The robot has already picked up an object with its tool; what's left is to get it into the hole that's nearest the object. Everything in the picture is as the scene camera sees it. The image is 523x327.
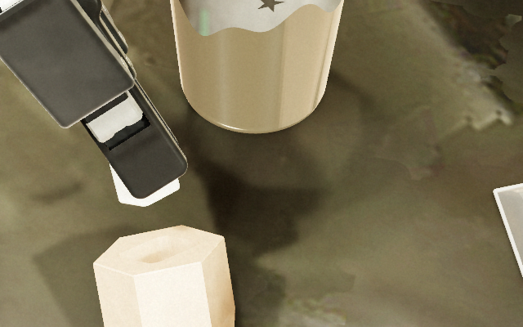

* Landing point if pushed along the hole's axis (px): [159, 249]

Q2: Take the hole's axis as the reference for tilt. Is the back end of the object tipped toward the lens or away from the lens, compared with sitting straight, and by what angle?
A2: Toward the lens, 4°

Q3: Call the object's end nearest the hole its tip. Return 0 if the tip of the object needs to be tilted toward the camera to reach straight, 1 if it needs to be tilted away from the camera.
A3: 0
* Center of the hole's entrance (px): [158, 249]

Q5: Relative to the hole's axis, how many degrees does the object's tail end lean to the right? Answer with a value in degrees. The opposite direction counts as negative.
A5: -4

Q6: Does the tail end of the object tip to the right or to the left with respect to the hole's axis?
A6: Left
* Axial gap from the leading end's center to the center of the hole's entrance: 20.0 mm

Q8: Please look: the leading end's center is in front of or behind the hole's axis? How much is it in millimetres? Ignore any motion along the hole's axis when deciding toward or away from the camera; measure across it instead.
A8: In front, 0.1 mm
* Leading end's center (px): [150, 195]
